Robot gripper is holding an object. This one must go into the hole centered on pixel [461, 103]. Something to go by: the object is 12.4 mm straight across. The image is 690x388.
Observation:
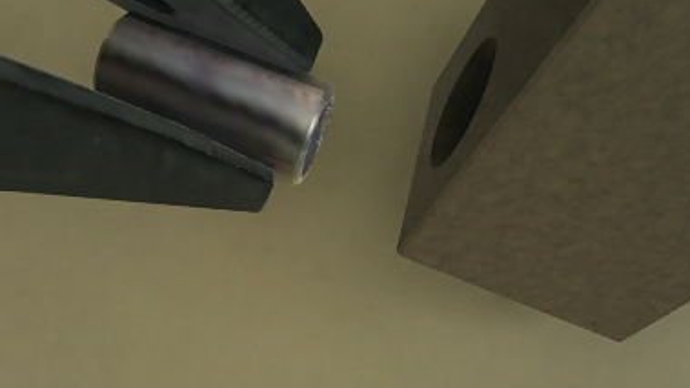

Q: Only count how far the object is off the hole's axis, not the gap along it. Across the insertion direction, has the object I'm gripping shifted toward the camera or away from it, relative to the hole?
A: It has shifted toward the camera.
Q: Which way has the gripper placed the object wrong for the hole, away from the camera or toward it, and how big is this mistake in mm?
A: Toward the camera, 5.7 mm.
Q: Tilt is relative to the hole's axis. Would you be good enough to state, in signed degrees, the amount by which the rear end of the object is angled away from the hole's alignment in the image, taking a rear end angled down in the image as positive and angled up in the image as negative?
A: +2°
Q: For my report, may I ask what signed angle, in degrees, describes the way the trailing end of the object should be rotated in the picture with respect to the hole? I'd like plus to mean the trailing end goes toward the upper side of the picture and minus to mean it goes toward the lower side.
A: +2°
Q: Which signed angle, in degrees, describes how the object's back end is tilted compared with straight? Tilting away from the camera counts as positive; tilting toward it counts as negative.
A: +9°
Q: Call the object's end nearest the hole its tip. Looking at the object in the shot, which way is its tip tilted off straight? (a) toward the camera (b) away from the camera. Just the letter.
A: a
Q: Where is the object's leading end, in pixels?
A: (317, 136)
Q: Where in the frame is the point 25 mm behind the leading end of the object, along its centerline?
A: (118, 59)
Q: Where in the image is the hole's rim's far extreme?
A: (446, 101)
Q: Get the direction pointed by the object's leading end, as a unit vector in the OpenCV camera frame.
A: [0.93, 0.37, -0.07]
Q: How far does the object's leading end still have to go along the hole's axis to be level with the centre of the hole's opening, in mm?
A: 14.9 mm
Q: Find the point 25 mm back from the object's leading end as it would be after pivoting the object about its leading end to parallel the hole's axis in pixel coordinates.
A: (109, 51)
